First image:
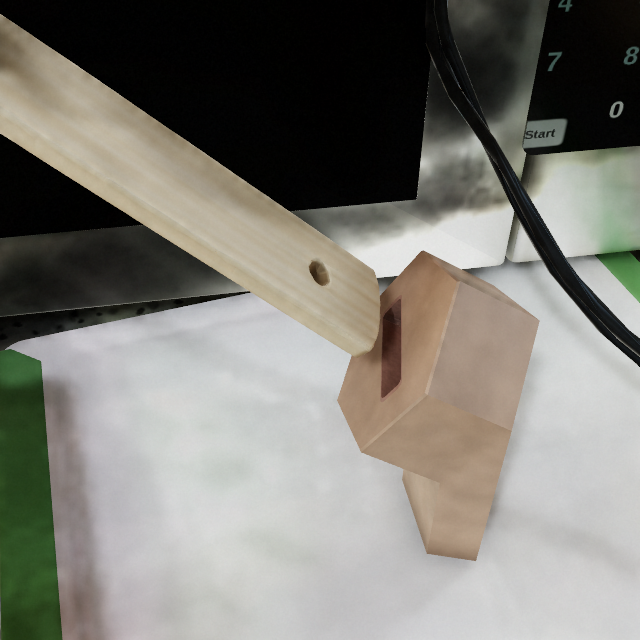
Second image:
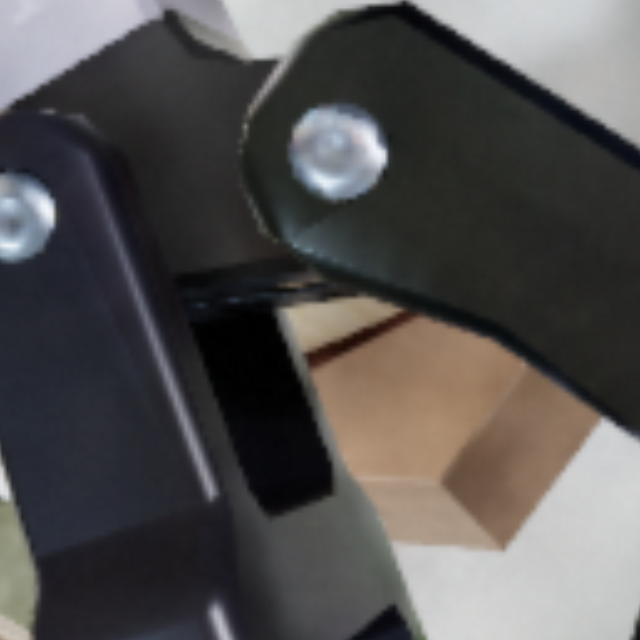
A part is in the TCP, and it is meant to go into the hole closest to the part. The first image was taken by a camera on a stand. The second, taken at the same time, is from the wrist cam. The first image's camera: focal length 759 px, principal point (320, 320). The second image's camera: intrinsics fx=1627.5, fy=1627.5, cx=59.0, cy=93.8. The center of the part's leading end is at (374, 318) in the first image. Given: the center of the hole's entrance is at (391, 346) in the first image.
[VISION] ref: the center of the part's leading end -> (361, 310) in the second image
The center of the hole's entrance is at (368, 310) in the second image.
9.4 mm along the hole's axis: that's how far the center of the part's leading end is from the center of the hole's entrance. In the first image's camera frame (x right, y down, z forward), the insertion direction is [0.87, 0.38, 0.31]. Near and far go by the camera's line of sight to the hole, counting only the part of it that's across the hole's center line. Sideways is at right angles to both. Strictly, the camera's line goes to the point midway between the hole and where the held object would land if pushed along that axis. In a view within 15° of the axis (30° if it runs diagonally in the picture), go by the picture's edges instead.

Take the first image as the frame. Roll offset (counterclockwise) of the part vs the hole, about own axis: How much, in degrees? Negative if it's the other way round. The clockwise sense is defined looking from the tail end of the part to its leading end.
-5
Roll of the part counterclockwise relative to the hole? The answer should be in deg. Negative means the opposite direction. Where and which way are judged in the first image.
-5
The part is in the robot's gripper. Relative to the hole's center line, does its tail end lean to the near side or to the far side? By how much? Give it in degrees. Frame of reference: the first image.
12° to the near side
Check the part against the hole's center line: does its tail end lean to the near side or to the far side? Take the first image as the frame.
Near side
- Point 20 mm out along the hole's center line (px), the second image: (312, 246)
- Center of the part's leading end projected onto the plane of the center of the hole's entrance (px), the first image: (403, 331)
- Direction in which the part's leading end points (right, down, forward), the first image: [0.73, 0.46, 0.50]
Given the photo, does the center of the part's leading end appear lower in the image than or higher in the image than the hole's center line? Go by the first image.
Higher
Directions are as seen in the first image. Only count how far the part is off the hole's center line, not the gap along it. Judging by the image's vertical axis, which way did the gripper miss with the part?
Up
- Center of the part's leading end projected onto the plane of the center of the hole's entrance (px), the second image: (387, 339)
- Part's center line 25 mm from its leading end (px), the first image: (304, 272)
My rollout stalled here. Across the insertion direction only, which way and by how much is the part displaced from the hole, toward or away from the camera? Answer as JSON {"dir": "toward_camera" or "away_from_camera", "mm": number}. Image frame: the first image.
{"dir": "toward_camera", "mm": 3.4}
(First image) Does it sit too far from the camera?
No.
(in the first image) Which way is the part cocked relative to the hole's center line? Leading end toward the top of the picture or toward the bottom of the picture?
Down
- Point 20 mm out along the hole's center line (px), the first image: (328, 318)
